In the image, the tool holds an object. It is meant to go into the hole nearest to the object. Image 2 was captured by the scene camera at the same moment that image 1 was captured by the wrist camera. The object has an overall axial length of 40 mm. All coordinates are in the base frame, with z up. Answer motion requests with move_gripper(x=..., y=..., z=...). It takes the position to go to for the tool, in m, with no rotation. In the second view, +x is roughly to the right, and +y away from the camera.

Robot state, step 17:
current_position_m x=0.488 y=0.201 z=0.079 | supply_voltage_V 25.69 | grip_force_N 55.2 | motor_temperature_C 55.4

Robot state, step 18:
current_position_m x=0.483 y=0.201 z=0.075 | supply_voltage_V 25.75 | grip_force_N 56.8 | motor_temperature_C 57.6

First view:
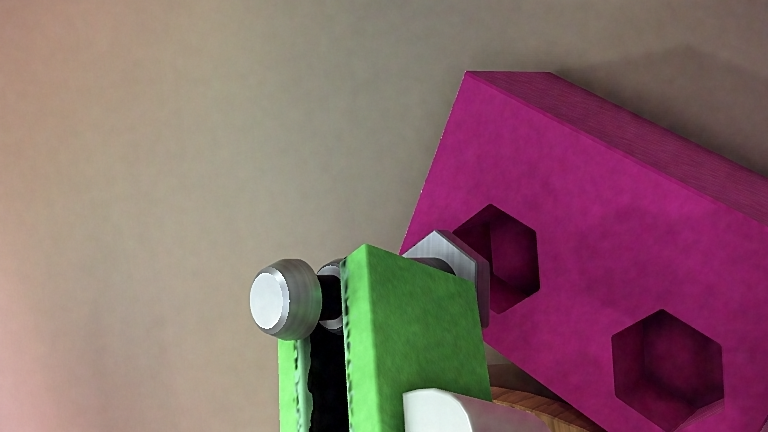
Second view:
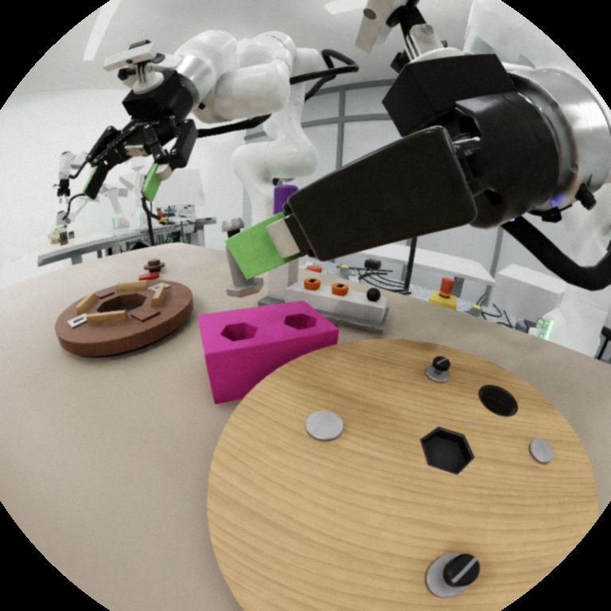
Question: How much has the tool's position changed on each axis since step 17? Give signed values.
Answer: x=-0.005 y=0.000 z=-0.004
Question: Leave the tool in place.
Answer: move_gripper(x=0.483, y=0.201, z=0.075)
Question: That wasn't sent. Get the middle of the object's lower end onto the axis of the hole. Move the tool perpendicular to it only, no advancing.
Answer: move_gripper(x=0.478, y=0.198, z=0.075)
